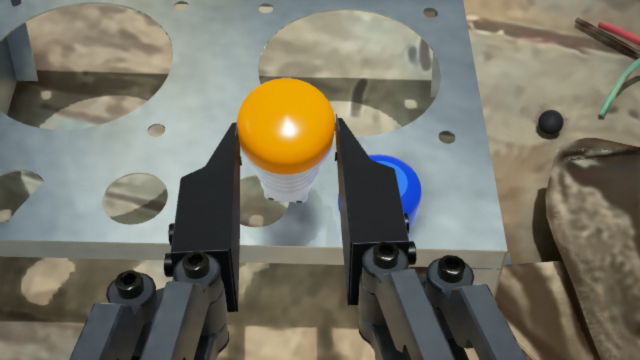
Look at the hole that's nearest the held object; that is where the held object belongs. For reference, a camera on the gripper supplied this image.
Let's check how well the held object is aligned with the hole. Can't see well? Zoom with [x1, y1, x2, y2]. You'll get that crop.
[190, 20, 460, 290]
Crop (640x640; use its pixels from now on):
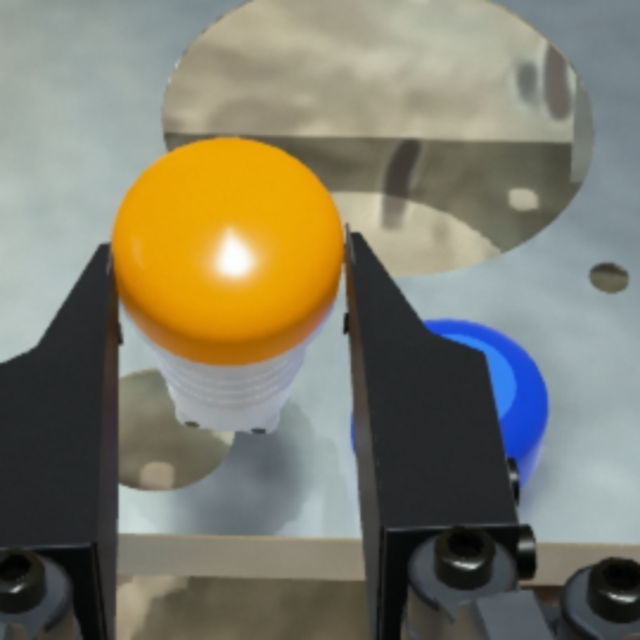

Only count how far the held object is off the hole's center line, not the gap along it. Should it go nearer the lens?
Yes

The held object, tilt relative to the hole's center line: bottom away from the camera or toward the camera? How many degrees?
away, 14°

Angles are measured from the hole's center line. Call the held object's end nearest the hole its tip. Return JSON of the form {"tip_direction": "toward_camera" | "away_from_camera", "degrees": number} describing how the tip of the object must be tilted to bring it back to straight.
{"tip_direction": "toward_camera", "degrees": 14}

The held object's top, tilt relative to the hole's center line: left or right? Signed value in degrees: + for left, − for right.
0

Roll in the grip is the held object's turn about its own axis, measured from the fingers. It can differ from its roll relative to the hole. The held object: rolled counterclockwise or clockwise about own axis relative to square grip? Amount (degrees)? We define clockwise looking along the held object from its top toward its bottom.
clockwise, 8°

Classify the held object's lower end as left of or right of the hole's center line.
right

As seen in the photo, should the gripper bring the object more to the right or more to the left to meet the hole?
It should bring it more to the left.
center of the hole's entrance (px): (158, 428)
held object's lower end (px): (230, 397)
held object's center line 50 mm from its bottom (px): (227, 225)
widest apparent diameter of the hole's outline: 152 px
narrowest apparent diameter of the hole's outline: 122 px
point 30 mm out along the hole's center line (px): (148, 290)
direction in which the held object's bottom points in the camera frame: [-0.04, 0.40, 0.91]
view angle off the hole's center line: 36°
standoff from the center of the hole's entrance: 3.1 mm
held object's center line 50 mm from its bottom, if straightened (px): (225, 143)
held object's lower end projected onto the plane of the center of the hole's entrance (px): (230, 410)
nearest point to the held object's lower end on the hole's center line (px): (157, 415)
